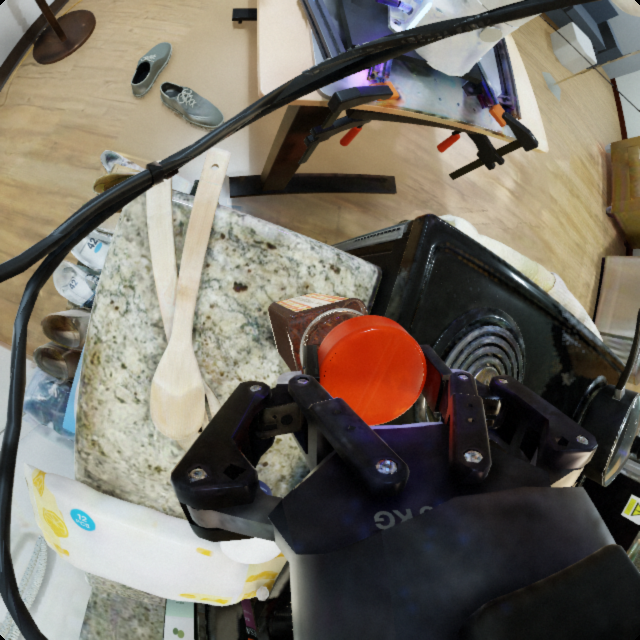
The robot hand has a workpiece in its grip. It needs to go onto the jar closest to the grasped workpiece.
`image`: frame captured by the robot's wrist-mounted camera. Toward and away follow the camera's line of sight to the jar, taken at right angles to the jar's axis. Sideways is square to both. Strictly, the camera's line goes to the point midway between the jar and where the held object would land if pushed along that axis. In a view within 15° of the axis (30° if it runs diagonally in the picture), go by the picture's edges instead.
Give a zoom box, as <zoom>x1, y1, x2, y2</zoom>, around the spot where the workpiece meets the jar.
<zoom>290, 280, 450, 440</zoom>
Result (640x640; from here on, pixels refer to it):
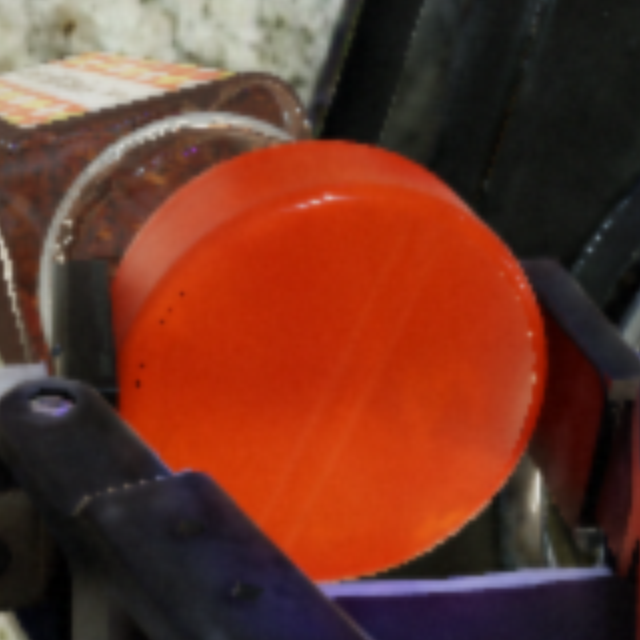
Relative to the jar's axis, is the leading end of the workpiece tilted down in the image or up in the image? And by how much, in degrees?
Up, 14°
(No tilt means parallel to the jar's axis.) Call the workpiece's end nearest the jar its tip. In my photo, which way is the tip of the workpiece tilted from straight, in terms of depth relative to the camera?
Away from the camera
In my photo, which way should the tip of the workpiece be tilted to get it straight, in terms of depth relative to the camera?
Toward the camera
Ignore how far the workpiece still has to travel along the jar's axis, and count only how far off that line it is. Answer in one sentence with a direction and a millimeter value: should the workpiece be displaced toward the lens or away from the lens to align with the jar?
It should be displaced 3.2 mm toward the lens.
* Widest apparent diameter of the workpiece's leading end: 405 px
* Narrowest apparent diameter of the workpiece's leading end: 358 px
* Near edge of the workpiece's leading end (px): [138, 226]
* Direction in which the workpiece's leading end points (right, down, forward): [-0.06, -0.26, 0.96]
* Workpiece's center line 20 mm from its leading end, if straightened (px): [372, 374]
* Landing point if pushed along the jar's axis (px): [274, 315]
